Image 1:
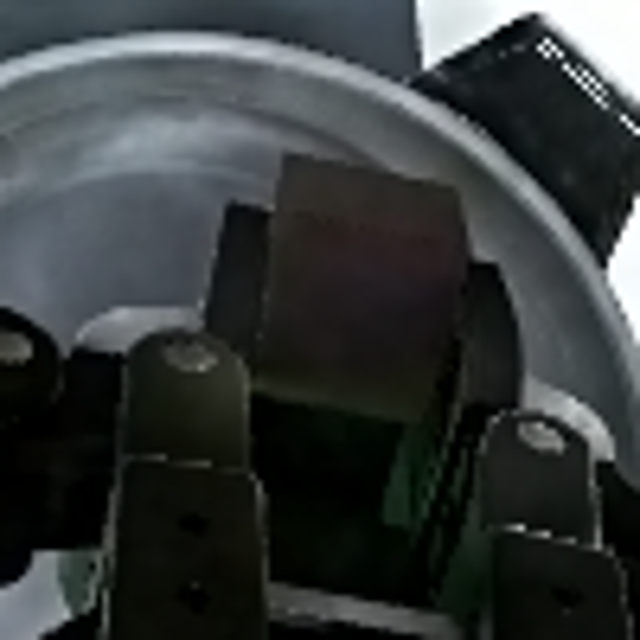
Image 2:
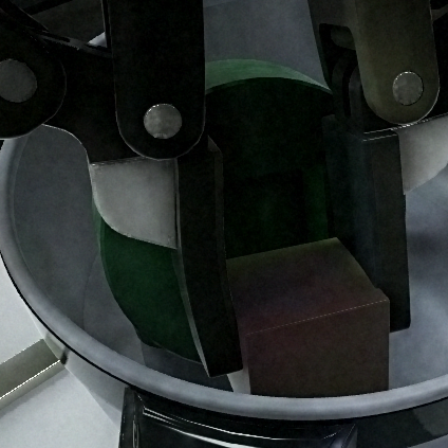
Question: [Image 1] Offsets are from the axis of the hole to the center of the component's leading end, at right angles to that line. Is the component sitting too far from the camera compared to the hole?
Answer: Yes

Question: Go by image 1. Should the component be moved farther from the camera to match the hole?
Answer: No

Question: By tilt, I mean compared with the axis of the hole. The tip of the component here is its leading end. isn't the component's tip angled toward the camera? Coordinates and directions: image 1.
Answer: yes

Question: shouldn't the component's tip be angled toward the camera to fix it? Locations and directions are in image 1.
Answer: no
